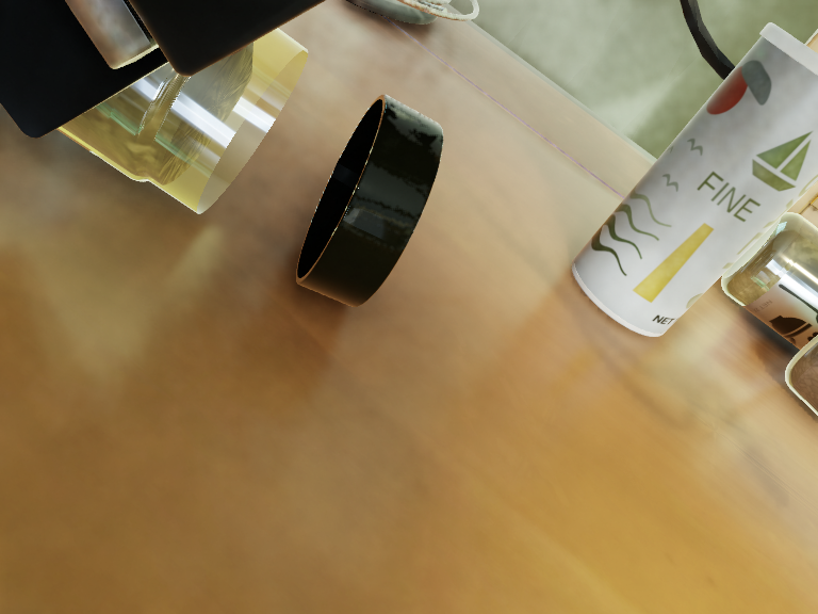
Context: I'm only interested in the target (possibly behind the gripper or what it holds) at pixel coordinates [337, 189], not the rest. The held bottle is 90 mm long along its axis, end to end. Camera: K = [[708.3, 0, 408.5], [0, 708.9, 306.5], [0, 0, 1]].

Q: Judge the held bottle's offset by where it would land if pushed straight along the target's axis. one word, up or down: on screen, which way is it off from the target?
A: up
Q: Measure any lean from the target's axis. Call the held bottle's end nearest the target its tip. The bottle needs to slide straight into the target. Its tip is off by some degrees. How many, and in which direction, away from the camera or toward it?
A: 7 degrees, toward the camera.
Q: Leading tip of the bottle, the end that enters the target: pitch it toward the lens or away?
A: Away
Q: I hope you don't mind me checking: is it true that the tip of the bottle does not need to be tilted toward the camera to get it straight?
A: Yes
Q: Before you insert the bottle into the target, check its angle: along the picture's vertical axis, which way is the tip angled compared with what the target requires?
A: Down
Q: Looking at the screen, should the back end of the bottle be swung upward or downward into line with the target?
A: downward
